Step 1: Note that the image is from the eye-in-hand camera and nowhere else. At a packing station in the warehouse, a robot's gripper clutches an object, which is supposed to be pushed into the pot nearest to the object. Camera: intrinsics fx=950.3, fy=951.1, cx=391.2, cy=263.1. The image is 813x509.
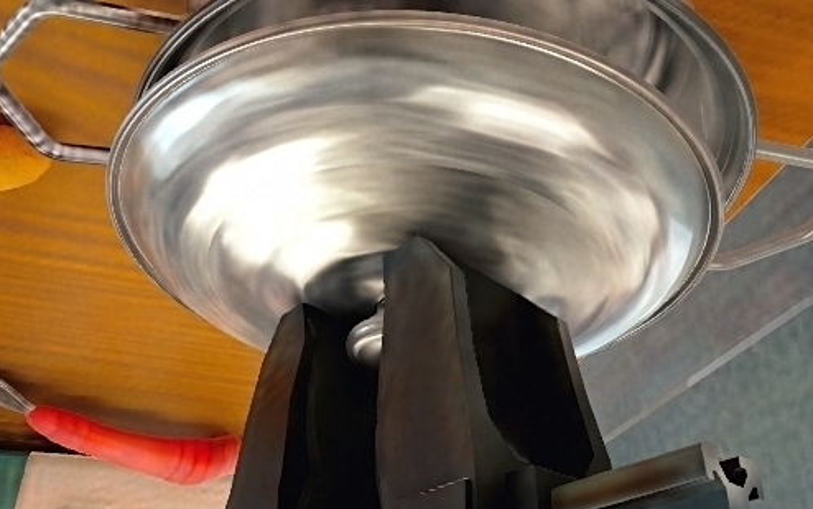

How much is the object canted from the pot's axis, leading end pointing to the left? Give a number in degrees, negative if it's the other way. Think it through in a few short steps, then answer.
Leading end at (412, 227)
10 mm back along its center line: (409, 280)
If it were straight, that would be at (411, 281)
The difference has a component of 2.5 px to the left
At about 6.43 px/mm, that's 2.5 / 6.43 = 0.4 mm
Its tail end leans asin(0.4 / 10) = 2° that way, so its leading end points to the right
Final answer: -2

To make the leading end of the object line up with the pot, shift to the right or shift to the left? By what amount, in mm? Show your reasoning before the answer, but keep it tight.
Leading end at (412, 227), pot at (438, 184)
Gap along the axis ≈ 8.6 mm
Pushed straight in, it lands at (413, 183)
Its miss has a component of 24.9 px to the left
Scale that way ≈ 6.04 px/mm
Offset = 24.9 / 6.04 = 4.1 mm
Final answer: 4.1 mm right

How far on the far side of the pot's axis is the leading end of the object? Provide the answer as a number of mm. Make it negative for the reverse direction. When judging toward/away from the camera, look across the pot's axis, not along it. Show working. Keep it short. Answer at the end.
Leading end at (412, 227), pot at (438, 184)
Gap along the axis ≈ 8.6 mm
Pushed straight in, it lands at (413, 183)
Its miss has a component of 0.6 px nearer to the camera
Scale that way ≈ 3.55 px/mm
Offset = 0.6 / 3.55 = 0.2 mm
Final answer: -0.2

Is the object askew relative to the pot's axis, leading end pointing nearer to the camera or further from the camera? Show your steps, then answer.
If it were straight, the object would be seen about 57° from end-on
It's seen about 55° from end-on
Its tail end leans 57 - 55 = 2° nearer to the camera, so its leading end points further from the camera
Final answer: Further

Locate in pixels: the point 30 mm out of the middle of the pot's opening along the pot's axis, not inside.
(438, 348)

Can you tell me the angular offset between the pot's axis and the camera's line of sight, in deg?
54

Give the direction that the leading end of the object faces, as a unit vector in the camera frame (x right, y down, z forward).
[0.07, -0.84, 0.54]

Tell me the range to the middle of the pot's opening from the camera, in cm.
15.8 cm
